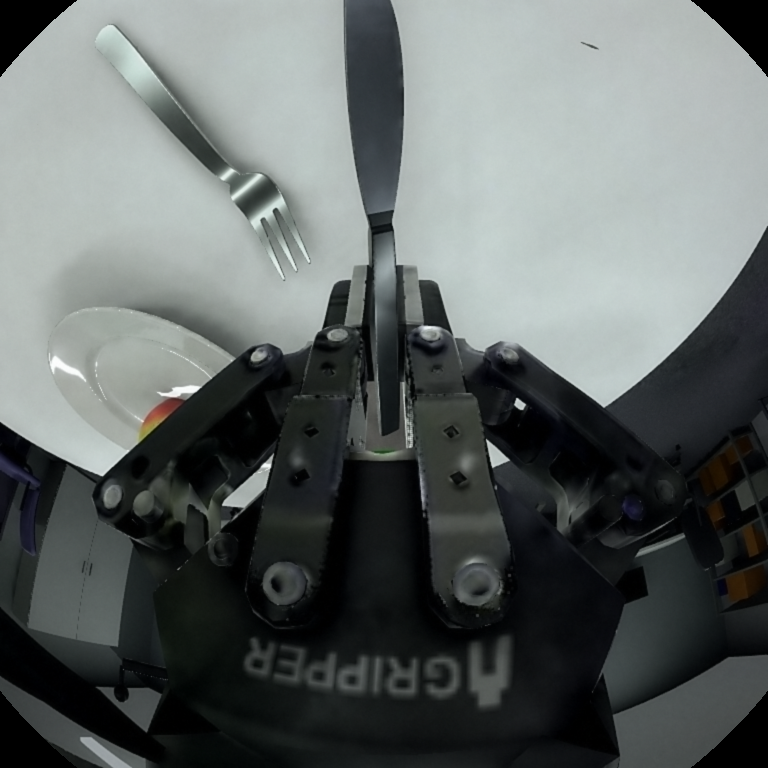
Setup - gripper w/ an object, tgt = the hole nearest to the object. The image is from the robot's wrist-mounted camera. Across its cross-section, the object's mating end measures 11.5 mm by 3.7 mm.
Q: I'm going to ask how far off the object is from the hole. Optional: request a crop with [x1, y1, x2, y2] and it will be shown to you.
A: [340, 380, 440, 480]
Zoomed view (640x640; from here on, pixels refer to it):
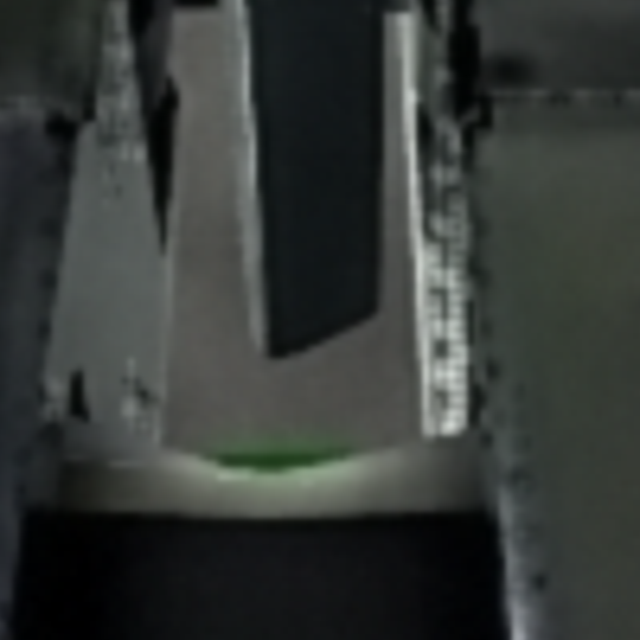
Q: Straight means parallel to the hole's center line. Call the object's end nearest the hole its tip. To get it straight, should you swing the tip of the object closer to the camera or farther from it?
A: farther
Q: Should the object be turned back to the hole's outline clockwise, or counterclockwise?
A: clockwise
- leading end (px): [316, 328]
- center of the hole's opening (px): [280, 477]
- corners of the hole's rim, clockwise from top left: [213, 456], [346, 453], [347, 499], [213, 502]
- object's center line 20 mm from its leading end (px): [309, 176]
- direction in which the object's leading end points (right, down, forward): [0.04, 0.69, 0.72]
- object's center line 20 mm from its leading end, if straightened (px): [313, 193]
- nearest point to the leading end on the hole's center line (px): [271, 327]
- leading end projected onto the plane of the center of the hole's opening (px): [319, 479]
